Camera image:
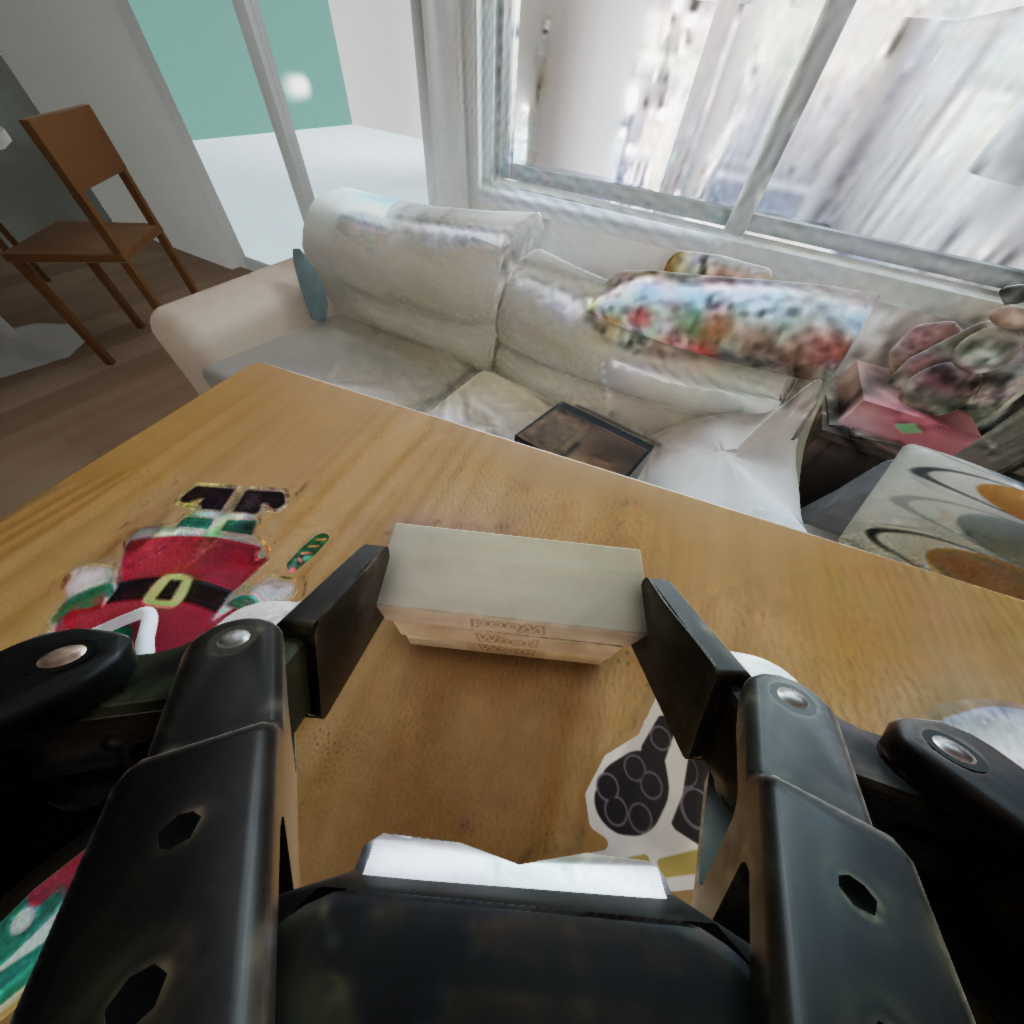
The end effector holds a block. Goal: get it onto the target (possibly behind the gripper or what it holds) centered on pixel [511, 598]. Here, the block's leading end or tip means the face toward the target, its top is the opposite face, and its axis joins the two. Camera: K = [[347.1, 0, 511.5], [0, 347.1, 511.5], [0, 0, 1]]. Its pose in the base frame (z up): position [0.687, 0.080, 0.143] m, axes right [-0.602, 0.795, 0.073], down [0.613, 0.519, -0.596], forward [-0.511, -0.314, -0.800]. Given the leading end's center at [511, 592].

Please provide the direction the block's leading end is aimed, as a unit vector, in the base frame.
[-0.05, -0.04, -1.00]
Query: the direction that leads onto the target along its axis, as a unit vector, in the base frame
[0.00, 0.00, -1.00]
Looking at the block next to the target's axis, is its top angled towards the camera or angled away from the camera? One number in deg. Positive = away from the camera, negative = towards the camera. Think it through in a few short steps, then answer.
Leading end at [511, 592]
10 mm back along its center line: [513, 580]
If it were straight, that would be at [513, 578]
The difference has a component of 2.0 px towards the camera
At about 3.13 px/mm, that's 2.0 / 3.13 = 0.6 mm
Its top leans asin(0.6 / 10) = 3° that way, so its leading end points away from the camera
Answer: -3
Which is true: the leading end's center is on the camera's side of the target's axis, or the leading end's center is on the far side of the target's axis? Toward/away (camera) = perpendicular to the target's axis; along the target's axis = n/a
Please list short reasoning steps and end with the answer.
Leading end at [511, 592], target at [511, 598]
Gap along the axis ≈ 10.0 mm
Pushed straight on, it lands at [509, 604]
Its miss has a component of 6.5 px towards the camera
Scale that way ≈ 2.79 px/mm
Offset = 6.5 / 2.79 = 2.3 mm
Answer: camera's side
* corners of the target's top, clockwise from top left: [411, 554], [616, 578], [623, 648], [390, 621]
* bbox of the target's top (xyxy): [390, 554, 623, 648]
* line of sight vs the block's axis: 20°
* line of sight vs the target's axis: 23°
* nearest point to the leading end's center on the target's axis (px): [513, 586]
